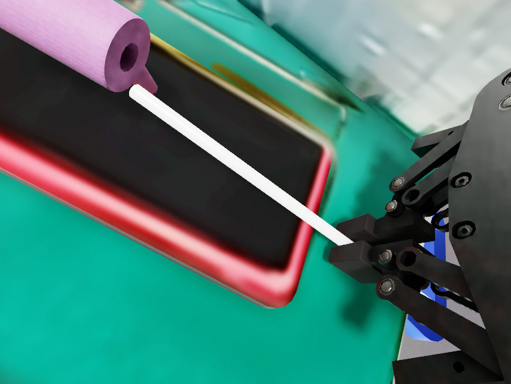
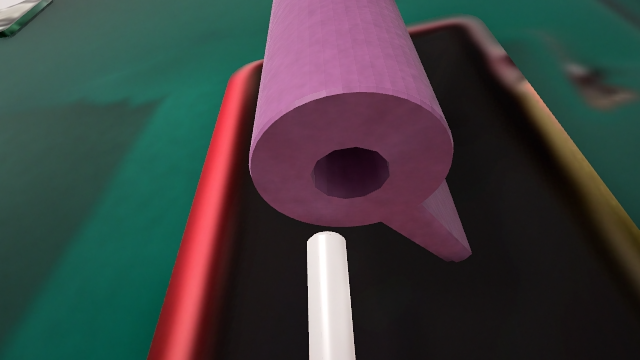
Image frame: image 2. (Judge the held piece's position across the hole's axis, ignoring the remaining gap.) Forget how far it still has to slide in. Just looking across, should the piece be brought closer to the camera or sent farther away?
closer
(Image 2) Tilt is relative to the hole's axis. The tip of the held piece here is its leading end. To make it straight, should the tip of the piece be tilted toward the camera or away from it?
The tip should be tilted 9° away from the camera.
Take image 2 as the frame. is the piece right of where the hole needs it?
no
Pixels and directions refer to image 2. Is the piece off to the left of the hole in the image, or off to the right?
It's off to the left.
